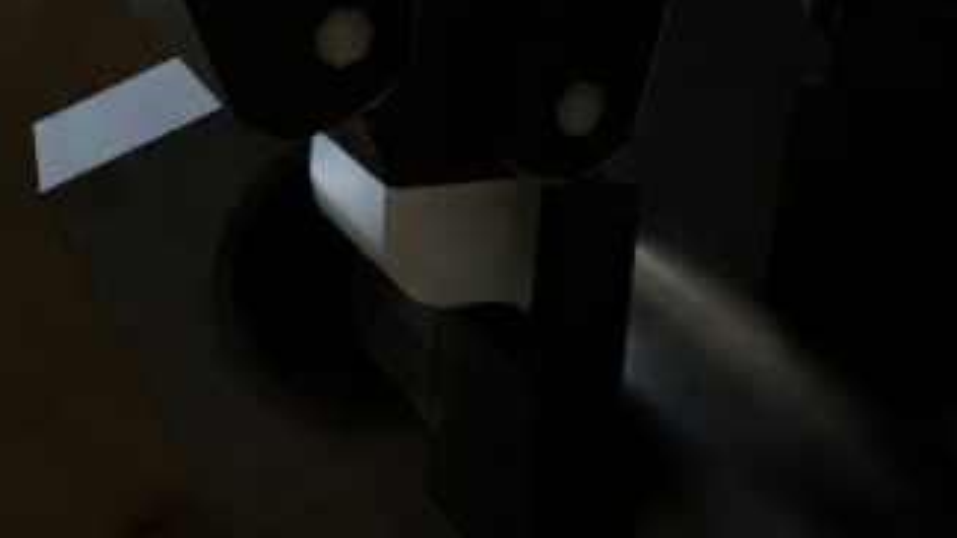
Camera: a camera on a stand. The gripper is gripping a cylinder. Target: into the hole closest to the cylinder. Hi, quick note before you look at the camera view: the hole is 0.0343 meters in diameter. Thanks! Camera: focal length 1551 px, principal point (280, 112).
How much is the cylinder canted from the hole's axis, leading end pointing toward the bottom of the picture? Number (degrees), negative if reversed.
-1

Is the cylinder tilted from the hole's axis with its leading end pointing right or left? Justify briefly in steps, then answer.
Leading end at (480, 268)
50 mm back along its center line: (749, 503)
If it were straight, that would be at (665, 504)
The difference has a component of 89.0 px right
At about 11.49 px/mm, that's 89.0 / 11.49 = 7.7 mm
Its rear end leans asin(7.7 / 50) = 9° that way, so its leading end points left
=> Left

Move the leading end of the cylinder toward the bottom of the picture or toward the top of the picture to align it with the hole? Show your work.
Leading end at (480, 268), hole at (378, 278)
Gap along the axis ≈ 7.5 mm
Pushed straight in, it lands at (461, 244)
Its miss has a component of 28.7 px toward the top of the picture
Scale that way ≈ 8.01 px/mm
Offset = 28.7 / 8.01 = 3.6 mm
=> Down

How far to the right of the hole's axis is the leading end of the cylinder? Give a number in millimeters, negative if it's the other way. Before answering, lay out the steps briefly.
Leading end at (480, 268), hole at (378, 278)
Gap along the axis ≈ 7.5 mm
Pushed straight in, it lands at (461, 244)
Its miss has a component of 82.3 px right
Scale that way ≈ 8.37 px/mm
Offset = 82.3 / 8.37 = 9.8 mm
=> 9.8

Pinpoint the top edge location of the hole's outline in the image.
(381, 137)

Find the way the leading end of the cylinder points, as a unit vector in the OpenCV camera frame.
[-0.33, -0.30, 0.90]
